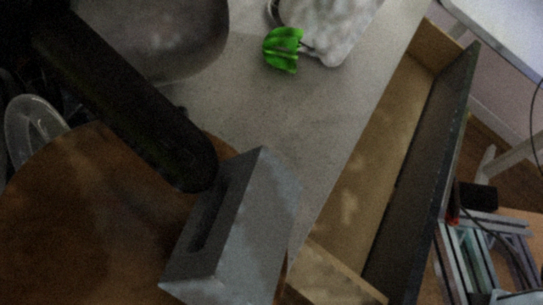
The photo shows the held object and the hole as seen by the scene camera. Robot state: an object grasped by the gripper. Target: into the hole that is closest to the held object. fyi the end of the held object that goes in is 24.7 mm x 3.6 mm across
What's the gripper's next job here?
Tilt the object's tail end 2° toward the bottom of the picture, pivoting on its leading end. Shift the object 9 mm toward the bottom of the picture and 13 mm to the near side. Then push it straight in.
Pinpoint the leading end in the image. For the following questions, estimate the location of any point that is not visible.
[212, 180]
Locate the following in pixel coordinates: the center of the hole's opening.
[210, 212]
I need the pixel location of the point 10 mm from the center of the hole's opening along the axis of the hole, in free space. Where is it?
[188, 195]
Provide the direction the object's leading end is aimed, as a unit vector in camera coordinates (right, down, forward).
[0.58, 0.65, 0.49]
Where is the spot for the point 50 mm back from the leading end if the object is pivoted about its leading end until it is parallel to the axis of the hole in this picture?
[99, 82]
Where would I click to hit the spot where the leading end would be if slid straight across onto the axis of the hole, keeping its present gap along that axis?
[208, 211]
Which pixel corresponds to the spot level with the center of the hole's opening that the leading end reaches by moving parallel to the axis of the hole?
[214, 182]
